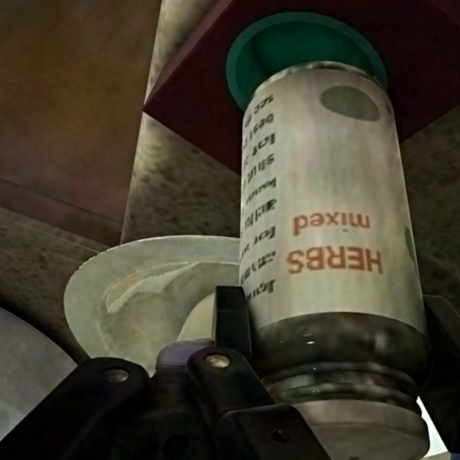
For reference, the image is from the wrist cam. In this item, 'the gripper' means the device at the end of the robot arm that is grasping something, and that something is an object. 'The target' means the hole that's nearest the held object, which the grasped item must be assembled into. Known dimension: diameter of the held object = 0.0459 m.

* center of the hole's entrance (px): (304, 83)
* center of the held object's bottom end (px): (316, 112)
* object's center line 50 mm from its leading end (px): (325, 245)
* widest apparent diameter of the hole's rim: 143 px
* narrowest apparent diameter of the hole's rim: 112 px
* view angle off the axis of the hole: 40 degrees
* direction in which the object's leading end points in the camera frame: [0.03, -0.82, 0.57]
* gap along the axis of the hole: 13.4 mm
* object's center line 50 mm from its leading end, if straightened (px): (282, 236)

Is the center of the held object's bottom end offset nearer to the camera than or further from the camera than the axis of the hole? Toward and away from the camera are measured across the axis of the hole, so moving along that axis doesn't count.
nearer

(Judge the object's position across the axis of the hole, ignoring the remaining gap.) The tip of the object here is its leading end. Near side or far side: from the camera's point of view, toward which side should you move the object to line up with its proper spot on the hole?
Far side

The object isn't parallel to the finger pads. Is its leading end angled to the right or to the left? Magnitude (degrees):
0 degrees

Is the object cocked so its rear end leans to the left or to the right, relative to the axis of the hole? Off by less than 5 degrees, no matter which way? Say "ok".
right

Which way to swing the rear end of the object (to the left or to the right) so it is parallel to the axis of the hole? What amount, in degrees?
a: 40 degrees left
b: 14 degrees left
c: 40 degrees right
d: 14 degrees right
b
